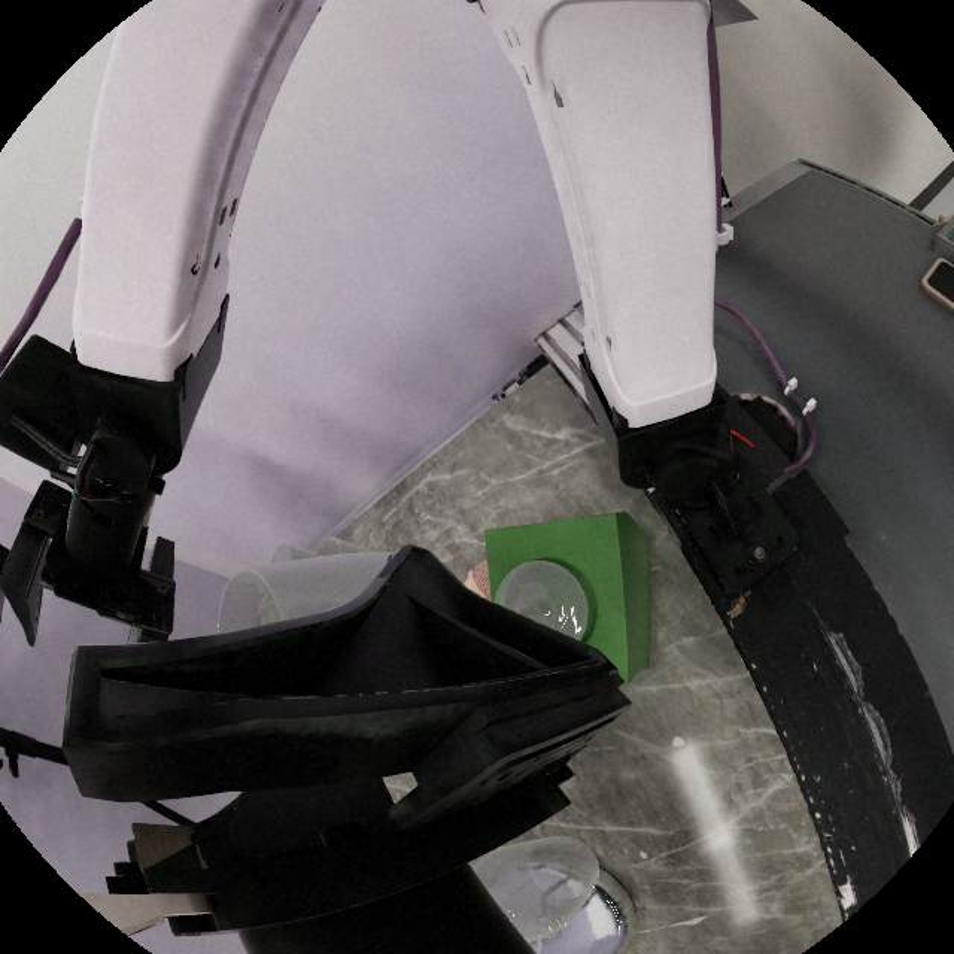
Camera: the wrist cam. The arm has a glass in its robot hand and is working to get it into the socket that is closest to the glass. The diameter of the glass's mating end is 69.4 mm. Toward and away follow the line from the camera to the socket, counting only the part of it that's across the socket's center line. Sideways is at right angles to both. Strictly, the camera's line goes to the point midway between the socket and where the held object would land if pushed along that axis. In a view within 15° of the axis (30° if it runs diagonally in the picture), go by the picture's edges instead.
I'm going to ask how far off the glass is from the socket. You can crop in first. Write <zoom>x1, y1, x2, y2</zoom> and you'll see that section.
<zoom>450, 510, 640, 700</zoom>
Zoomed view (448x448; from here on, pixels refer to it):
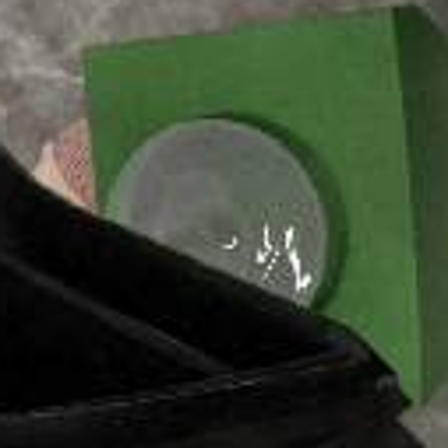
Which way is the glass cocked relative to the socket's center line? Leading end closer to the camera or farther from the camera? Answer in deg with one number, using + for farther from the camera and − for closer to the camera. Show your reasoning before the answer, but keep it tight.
Leading end at (213, 237)
10 mm back along its center line: (198, 242)
If it were straight, that would be at (196, 245)
The difference has a component of 2.5 px closer to the camera
At about 3.07 px/mm, that's 2.5 / 3.07 = 0.8 mm
Its back end leans asin(0.8 / 10) = 5° that way, so its leading end points farther from the camera
Final answer: 5
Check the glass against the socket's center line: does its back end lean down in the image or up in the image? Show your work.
Leading end at (213, 237)
10 mm back along its center line: (198, 242)
If it were straight, that would be at (196, 245)
The difference has a component of 2.2 px up in the image
At about 3.51 px/mm, that's 2.2 / 3.51 = 0.6 mm
Its back end leans asin(0.6 / 10) = 3° that way, so its leading end points down in the image
Final answer: Up
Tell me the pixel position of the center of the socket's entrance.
(233, 231)
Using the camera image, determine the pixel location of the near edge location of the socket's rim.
(336, 183)
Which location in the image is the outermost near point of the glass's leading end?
(317, 190)
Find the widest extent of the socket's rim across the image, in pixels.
237
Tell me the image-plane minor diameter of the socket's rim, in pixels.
212
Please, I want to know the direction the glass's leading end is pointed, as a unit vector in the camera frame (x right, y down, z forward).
[0.56, 0.17, 0.81]
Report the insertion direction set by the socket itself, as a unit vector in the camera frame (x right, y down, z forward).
[0.60, 0.08, 0.80]
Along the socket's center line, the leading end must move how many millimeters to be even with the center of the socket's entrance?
11.7 mm
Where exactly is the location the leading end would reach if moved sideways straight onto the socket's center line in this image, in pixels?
(215, 239)
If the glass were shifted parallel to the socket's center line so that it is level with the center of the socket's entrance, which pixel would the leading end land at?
(231, 229)
